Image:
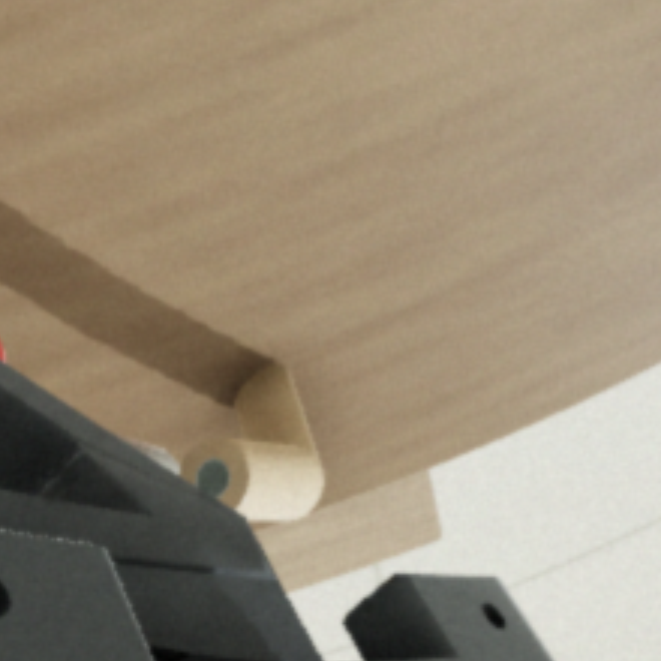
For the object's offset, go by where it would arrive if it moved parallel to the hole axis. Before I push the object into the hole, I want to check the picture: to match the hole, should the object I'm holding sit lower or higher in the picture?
lower
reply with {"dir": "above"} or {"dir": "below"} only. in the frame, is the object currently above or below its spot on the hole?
{"dir": "above"}
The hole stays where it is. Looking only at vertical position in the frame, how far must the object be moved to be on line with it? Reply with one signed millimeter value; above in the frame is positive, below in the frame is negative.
-0.7 mm
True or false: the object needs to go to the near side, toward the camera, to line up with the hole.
True
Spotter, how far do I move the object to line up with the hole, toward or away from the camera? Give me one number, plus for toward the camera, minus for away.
+2.7 mm
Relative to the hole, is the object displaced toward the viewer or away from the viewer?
Away from the viewer
